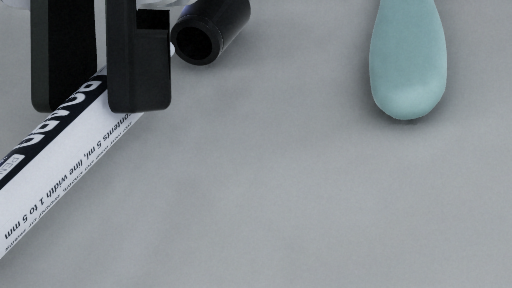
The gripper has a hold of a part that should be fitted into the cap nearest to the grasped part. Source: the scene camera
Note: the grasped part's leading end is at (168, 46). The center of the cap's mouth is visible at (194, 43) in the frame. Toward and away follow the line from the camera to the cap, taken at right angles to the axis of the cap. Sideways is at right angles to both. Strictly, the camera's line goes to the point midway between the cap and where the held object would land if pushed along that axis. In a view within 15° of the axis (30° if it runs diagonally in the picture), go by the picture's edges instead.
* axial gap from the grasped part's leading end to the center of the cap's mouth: 7 mm
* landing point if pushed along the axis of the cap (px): (176, 34)
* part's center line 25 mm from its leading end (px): (126, 86)

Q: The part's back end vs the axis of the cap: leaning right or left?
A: left

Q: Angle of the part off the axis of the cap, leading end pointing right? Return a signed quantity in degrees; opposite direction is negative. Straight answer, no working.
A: 6
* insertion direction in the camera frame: [0.33, -0.55, 0.77]
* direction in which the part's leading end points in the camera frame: [0.40, -0.48, 0.78]

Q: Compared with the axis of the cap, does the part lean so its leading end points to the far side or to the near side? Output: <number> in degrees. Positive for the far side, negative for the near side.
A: 1

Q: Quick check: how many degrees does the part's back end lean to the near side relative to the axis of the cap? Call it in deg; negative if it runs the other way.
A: 1
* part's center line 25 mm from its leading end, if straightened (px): (133, 93)
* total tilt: 6 deg
